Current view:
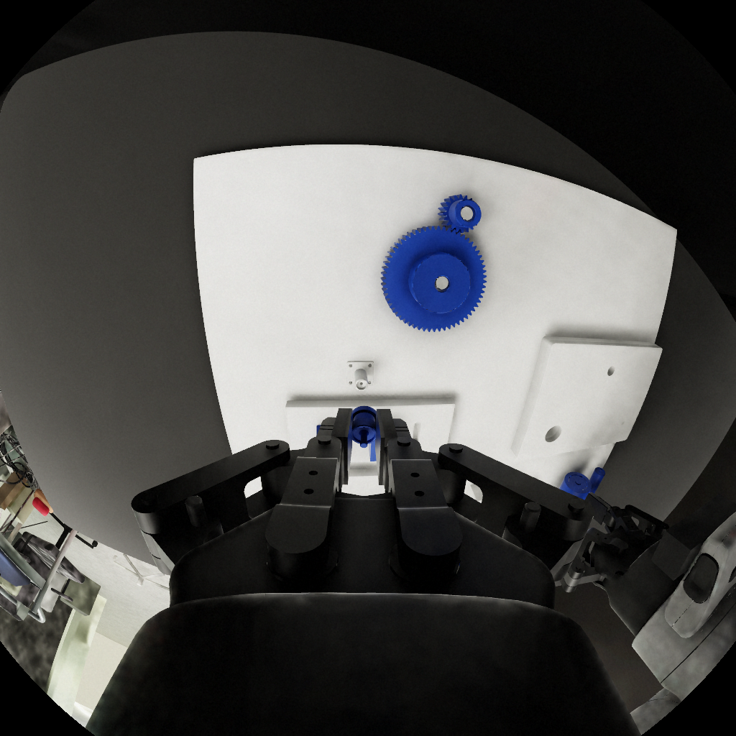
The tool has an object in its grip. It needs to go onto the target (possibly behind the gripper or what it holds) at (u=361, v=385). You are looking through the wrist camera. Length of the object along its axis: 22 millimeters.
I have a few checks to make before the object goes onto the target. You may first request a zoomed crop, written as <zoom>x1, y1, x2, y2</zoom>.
<zoom>290, 360, 410, 480</zoom>
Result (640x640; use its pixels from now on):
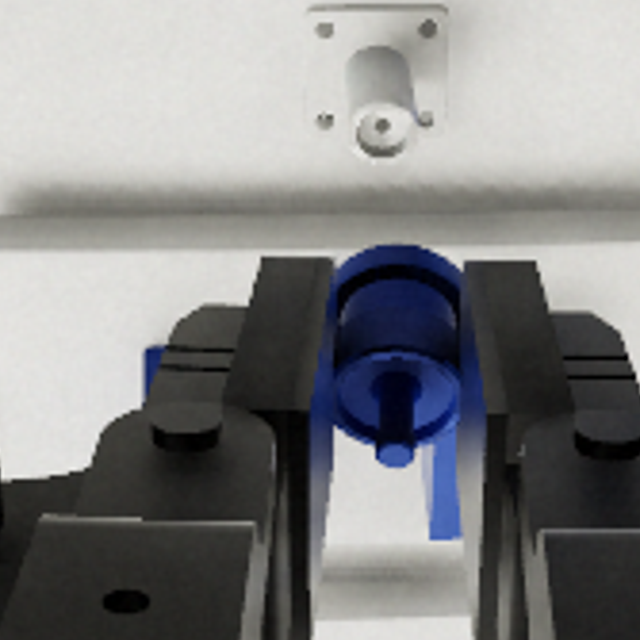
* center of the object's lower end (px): (398, 298)
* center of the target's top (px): (383, 134)
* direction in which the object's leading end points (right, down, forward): [0.00, -0.51, 0.86]
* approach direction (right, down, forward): [-0.08, -0.44, 0.90]
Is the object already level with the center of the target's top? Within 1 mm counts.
no
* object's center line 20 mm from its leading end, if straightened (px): (413, 423)
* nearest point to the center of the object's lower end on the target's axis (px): (401, 276)
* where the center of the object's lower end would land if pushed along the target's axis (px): (380, 154)
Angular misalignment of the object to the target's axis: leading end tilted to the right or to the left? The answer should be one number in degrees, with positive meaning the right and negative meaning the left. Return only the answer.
5.0
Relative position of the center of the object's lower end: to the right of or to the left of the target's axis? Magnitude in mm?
left, 1 mm
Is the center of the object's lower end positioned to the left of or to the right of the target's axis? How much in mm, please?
left, 1 mm
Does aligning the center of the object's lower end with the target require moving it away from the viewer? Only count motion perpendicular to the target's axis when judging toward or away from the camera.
no
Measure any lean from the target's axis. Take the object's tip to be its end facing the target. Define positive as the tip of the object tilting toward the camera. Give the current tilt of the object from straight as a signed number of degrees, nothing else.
4.4
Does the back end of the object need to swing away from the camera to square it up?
No
